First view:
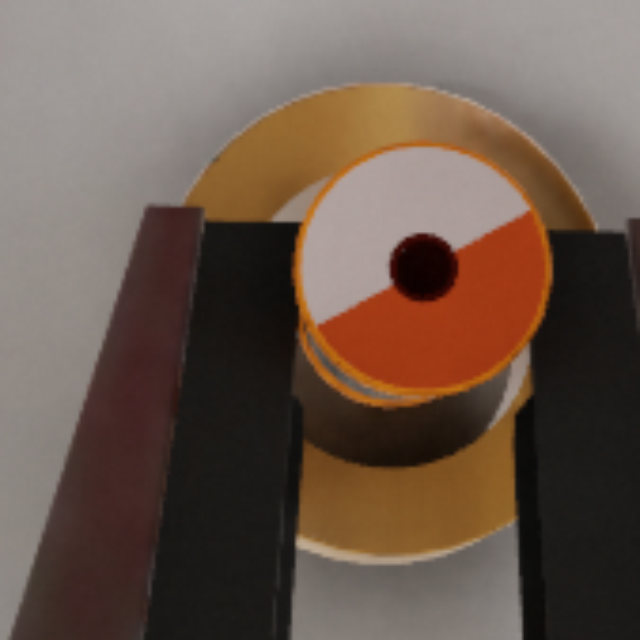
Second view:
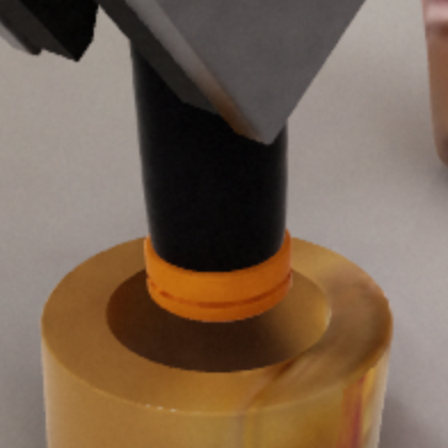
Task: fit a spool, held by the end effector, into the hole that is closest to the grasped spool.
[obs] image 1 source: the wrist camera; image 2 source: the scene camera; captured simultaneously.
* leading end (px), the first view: x=392, y=312
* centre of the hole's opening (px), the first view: x=386, y=316
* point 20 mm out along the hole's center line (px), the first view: x=399, y=287
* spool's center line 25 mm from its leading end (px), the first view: x=403, y=296
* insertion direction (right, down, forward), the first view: [-0.06, 0.12, 0.99]
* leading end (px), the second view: x=220, y=284
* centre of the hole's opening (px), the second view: x=218, y=309
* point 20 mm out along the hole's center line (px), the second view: x=222, y=158
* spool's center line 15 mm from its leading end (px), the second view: x=214, y=171
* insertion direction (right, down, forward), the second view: [-0.04, 0.79, 0.61]
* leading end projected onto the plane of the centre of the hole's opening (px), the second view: x=219, y=310
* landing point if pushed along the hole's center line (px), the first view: x=389, y=317
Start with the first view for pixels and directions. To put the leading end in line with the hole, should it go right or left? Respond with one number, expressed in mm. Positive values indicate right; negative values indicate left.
-0.3
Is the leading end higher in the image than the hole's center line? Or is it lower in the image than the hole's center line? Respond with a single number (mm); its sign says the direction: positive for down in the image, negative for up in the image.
0.0
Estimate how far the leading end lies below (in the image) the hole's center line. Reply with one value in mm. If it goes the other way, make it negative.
0.0
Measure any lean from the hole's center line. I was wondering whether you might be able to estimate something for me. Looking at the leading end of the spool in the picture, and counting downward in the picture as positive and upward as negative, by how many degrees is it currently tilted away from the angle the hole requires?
-4°
